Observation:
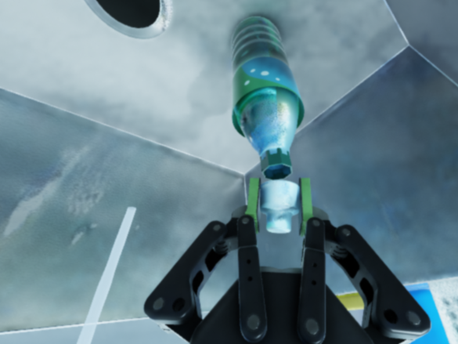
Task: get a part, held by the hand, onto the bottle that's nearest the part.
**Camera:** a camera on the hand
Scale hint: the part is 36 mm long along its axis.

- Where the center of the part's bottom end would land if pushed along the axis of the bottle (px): (276, 171)
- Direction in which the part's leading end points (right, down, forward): [0.06, -0.87, 0.50]
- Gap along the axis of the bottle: 16.3 mm
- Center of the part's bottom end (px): (279, 187)

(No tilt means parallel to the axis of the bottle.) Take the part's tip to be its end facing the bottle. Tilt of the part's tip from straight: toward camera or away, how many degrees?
Toward, 5°

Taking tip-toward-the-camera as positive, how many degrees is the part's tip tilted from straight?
5 degrees

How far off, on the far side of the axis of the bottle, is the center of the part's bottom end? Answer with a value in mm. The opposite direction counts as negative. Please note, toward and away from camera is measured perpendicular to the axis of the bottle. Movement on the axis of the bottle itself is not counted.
-1.6

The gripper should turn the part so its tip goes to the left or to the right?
So the tip goes to the left.
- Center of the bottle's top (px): (277, 172)
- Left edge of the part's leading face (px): (259, 187)
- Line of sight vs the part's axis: 68°
